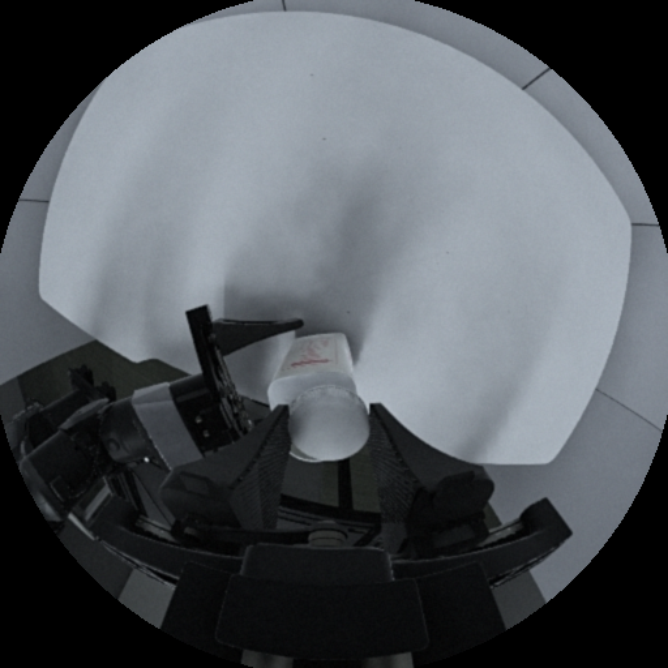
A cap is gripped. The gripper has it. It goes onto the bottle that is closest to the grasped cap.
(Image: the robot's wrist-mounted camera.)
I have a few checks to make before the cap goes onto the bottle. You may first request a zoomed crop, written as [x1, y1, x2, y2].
[220, 300, 400, 480]
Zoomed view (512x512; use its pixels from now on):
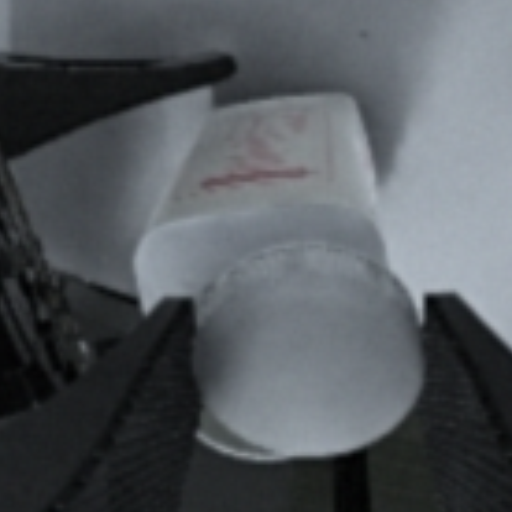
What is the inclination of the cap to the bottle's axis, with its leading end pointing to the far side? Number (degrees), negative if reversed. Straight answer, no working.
1
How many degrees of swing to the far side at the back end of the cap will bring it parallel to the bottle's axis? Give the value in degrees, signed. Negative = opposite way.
1
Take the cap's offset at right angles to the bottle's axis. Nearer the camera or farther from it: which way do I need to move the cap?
Farther from it.
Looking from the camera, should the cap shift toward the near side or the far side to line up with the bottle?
Far side
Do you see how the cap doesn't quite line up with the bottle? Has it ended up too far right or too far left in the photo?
It's ended up too far right.
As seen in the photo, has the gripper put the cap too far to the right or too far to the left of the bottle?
It has put it too far to the right.
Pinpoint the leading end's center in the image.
(310, 339)
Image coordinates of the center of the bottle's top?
(259, 398)
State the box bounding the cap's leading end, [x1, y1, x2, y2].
[200, 241, 420, 421]
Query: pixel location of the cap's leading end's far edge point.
(301, 420)
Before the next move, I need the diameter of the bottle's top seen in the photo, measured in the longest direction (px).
181 px
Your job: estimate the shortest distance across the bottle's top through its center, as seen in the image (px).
133 px
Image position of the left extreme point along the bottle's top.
(169, 388)
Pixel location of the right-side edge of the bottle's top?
(350, 405)
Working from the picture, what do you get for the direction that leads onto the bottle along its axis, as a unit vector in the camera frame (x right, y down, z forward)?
[0.00, -0.26, 0.97]
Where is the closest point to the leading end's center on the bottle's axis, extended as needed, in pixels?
(258, 407)
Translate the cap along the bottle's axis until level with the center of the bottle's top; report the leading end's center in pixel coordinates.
(310, 330)
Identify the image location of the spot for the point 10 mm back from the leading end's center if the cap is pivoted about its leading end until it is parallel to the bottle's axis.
(309, 373)
